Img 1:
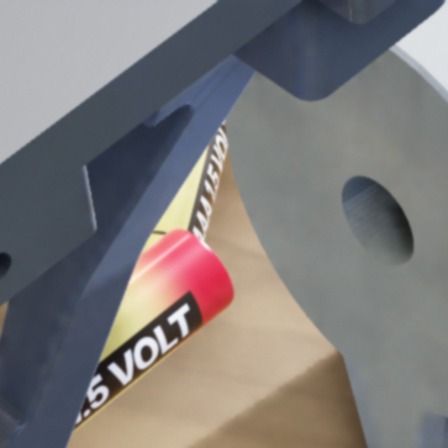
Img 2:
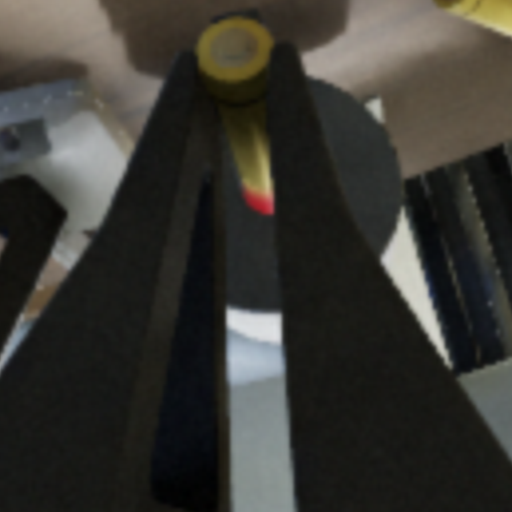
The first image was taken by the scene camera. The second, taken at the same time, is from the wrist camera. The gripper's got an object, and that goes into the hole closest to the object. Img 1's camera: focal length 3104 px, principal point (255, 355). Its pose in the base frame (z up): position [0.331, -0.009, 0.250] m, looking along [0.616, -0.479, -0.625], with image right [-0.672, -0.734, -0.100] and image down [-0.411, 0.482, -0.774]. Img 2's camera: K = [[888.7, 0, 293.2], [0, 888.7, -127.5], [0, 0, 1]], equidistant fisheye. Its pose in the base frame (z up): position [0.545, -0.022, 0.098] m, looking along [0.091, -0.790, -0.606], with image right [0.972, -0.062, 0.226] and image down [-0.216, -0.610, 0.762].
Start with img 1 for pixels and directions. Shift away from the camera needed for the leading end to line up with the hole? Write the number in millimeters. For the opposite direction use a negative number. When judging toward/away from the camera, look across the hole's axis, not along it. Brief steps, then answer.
Img 1: leading end at (203, 265), hole at (377, 221)
Img 2: leading end at (272, 188), hole at (272, 187)
Let g be the gap along the axis, d the offset away from img 1's camera, and s the offset downward in img 1
s ≈ -6.2 mm
In img 1 it looks 18.2 mm out along the axis: 0.85 g + 0.53 d + 0.01 s = 18.2
In img 2 it looks 0.1 mm across the axis (right is positive): 0.75 d - 0.66 s = 0.1
Solving: g = 24.8 mm, d = -5.3 mm
Answer: 5.3

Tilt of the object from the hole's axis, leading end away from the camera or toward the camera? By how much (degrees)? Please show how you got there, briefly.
If it were straight, the object would be seen about 61° from end-on
It's seen about 67° from end-on
Its rear end leans 67 - 61 = 6° away from the camera, so its leading end points toward the camera
Answer: toward, 6°
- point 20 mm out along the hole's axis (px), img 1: (246, 306)
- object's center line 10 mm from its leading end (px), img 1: (135, 319)
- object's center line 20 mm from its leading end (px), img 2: (257, 133)
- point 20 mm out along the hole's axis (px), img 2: (262, 154)
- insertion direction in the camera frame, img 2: [0.06, 0.61, 0.79]
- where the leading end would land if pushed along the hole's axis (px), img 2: (283, 224)
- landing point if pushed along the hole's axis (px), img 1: (369, 160)

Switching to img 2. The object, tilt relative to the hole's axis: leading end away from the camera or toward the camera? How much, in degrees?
toward, 8°

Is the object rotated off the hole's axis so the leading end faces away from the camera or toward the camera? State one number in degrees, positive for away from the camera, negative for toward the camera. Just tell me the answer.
-8
